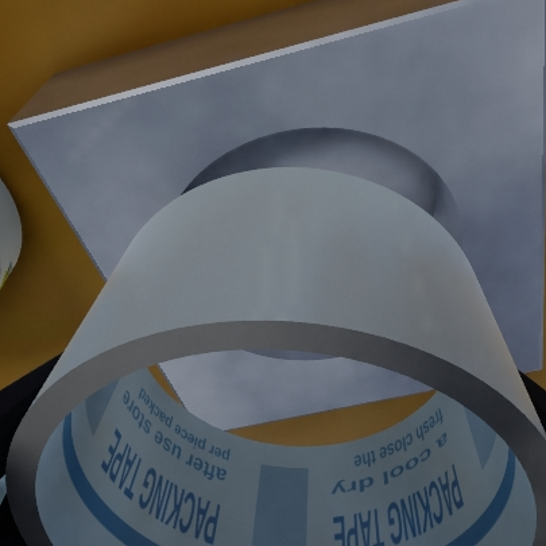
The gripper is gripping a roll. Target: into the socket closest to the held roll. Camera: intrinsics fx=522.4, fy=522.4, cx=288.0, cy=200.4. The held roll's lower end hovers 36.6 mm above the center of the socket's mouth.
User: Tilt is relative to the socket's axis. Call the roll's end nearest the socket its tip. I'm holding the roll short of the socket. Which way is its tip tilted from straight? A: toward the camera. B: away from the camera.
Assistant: B
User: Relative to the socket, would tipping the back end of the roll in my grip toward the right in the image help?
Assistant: Yes
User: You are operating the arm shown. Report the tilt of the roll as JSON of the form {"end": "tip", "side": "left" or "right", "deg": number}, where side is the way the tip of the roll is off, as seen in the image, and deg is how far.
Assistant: {"end": "tip", "side": "right", "deg": 5}
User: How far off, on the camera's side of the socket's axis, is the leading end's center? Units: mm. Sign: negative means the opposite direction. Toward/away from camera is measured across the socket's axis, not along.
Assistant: 10
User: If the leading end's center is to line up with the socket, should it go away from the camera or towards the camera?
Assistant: away
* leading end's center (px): (294, 335)
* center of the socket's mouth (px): (313, 262)
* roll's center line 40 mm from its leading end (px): (282, 504)
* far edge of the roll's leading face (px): (306, 457)
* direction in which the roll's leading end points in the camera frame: [0.06, -0.46, 0.89]
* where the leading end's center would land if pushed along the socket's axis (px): (287, 238)
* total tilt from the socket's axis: 9°
